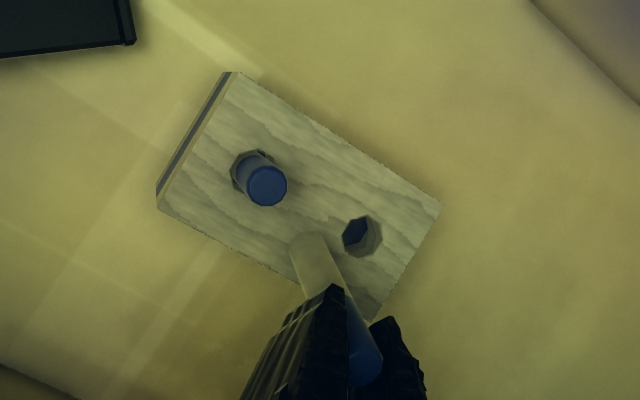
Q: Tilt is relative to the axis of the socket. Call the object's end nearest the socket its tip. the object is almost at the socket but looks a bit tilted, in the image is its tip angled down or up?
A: its tip is angled up.
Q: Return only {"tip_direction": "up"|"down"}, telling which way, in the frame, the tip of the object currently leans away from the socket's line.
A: {"tip_direction": "up"}
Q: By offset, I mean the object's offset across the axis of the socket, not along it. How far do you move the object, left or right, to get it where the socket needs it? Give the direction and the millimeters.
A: 15 mm right
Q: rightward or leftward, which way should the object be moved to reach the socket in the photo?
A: rightward
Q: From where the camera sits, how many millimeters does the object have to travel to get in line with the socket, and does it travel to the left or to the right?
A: 15 mm, to the right
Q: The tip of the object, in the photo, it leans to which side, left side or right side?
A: right
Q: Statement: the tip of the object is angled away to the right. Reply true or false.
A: true
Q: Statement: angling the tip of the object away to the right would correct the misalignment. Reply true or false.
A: false
